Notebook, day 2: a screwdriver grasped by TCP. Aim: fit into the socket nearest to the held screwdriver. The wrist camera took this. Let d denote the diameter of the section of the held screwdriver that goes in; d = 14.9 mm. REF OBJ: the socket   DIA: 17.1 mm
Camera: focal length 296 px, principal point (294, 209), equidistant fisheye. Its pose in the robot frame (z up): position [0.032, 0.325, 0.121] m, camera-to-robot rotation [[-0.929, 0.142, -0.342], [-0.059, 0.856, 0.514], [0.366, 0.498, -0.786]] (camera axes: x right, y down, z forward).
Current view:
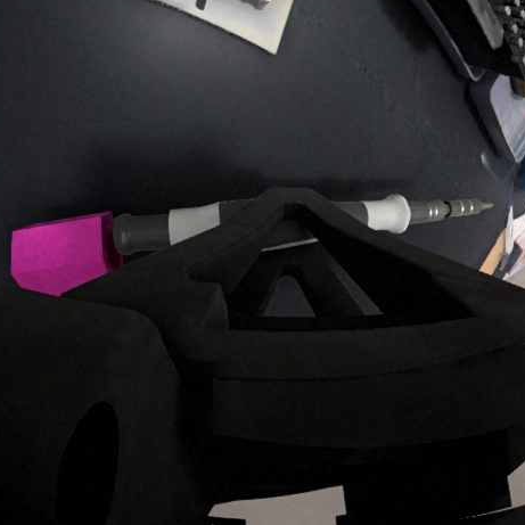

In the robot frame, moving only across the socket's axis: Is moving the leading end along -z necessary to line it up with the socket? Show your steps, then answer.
Move down in the image ≈ 4.7 mm, along [0.00, 0.83, 0.56]
Move farther from the camera ≈ 7.5 mm, along [0.00, 0.56, -0.83]
z: 4.7 × 0.56 + 7.5 × -0.83 = -3.6 mm
Final answer: Yes

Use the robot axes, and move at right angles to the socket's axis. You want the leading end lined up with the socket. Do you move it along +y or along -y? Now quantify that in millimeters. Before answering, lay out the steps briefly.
Move down in the image ≈ 4.7 mm, along [0.00, 0.83, 0.56]
Move farther from the camera ≈ 7.5 mm, along [0.00, 0.56, -0.83]
y: 4.7 × 0.83 + 7.5 × 0.56 = 8.1 mm
Final answer: 8.1 mm +y

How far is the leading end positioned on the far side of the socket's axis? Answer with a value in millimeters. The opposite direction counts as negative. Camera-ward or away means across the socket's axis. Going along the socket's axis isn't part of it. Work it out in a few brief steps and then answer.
Leading end at (118, 234), socket at (113, 249)
Gap along the axis ≈ 4.9 mm
Pushed straight in, it lands at (105, 236)
Its miss has a component of 5.9 px closer to the camera
Scale that way ≈ 0.79 px/mm
Offset = 5.9 / 0.79 = 7.5 mm
Final answer: -7.5

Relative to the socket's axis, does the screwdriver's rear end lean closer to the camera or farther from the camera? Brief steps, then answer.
Leading end at (118, 234)
50 mm back along its center line: (268, 224)
If it were straight, that would be at (264, 212)
The difference has a component of 2.9 px closer to the camera
At about 0.74 px/mm, that's 2.9 / 0.74 = 3.9 mm
Its rear end leans asin(3.9 / 50) = 4° that way, so its leading end points farther from the camera
Final answer: Closer

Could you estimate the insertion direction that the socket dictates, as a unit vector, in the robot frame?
[1.00, 0.00, 0.00]
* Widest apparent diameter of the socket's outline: 49 px
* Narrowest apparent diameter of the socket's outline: 13 px
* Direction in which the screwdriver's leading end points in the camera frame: [-0.96, 0.07, -0.26]
